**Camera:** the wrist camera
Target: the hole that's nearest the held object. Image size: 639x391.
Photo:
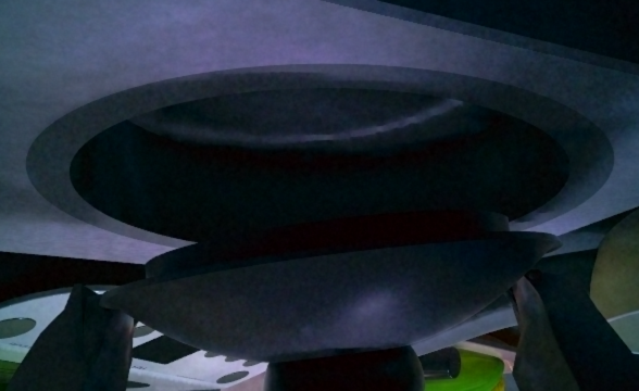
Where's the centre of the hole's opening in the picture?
(319, 192)

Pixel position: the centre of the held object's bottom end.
(326, 247)

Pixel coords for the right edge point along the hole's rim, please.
(561, 190)

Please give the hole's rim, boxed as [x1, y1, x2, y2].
[71, 88, 568, 251]

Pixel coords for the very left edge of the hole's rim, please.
(79, 195)

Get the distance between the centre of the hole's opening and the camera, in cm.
10.7 cm

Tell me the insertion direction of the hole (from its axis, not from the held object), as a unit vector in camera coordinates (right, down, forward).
[-0.01, -0.95, 0.31]

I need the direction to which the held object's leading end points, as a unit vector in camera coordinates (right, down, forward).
[-0.13, -0.98, 0.18]

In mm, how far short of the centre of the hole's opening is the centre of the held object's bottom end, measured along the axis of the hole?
6 mm

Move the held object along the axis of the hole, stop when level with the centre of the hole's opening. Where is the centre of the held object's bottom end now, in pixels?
(326, 201)

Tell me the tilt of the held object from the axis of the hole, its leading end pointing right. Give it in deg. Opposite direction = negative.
-7

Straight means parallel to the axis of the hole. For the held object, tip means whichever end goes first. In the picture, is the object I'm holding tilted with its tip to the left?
Yes

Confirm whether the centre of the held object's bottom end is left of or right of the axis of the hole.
Right

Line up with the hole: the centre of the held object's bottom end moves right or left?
Left

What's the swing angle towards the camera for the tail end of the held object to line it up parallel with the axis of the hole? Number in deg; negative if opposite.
8

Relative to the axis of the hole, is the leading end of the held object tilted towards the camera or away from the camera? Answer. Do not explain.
Towards

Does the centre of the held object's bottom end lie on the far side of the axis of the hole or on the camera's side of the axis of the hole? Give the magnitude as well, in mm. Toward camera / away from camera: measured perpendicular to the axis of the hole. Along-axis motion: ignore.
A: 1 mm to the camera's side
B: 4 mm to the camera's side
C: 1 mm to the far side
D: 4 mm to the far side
D
